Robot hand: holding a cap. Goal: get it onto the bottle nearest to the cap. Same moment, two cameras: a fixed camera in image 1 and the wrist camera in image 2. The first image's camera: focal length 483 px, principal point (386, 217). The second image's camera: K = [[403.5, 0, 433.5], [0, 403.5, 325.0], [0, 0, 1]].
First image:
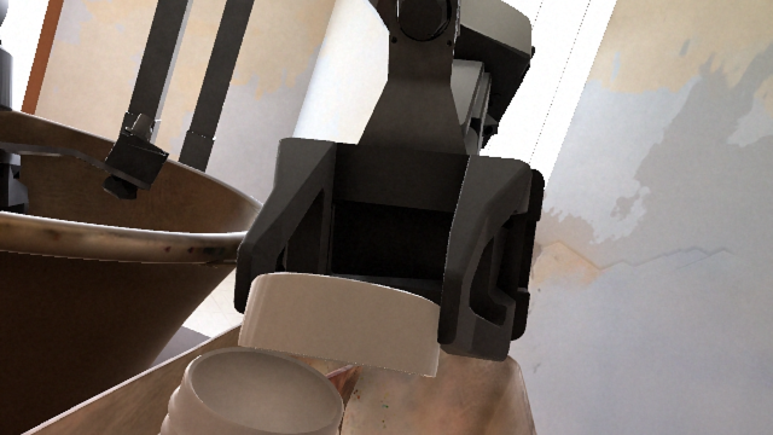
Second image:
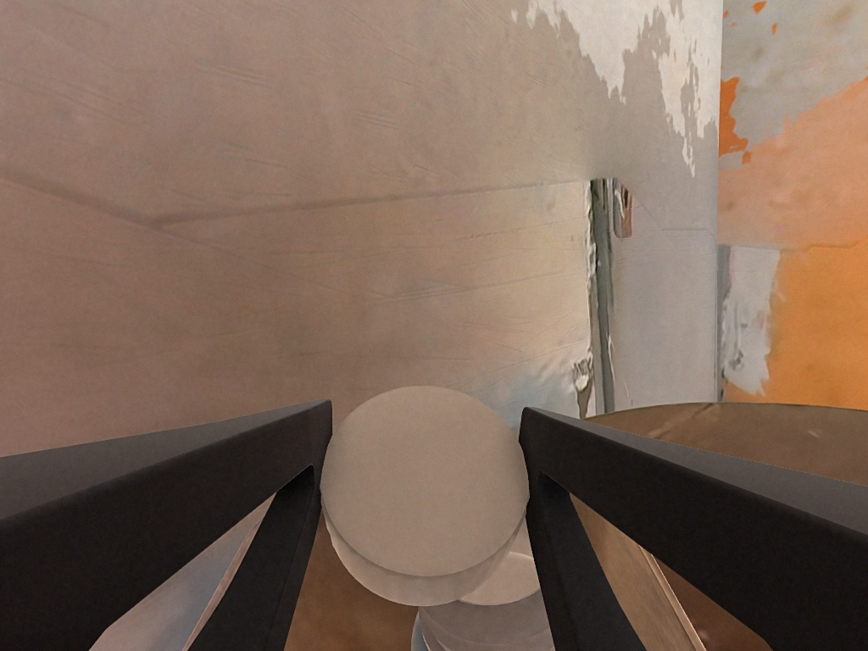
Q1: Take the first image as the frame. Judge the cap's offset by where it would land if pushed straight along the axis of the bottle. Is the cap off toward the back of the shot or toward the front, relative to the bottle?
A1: Toward the front
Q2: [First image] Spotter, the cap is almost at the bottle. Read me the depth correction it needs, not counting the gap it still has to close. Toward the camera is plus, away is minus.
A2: -3.6 mm
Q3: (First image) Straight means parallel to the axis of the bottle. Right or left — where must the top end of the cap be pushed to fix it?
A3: It must be pushed to the right.
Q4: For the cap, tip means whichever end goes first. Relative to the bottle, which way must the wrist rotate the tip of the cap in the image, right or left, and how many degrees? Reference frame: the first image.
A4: Left, 8 degrees
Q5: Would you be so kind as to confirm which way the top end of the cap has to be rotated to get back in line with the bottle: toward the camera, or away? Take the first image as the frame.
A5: Toward
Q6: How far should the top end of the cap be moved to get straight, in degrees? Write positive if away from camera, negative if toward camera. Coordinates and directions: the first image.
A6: -25°
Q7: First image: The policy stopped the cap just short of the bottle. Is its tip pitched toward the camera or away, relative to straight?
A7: Its tip is pitched toward the camera.
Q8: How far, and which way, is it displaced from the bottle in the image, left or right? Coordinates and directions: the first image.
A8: 12.3 mm right
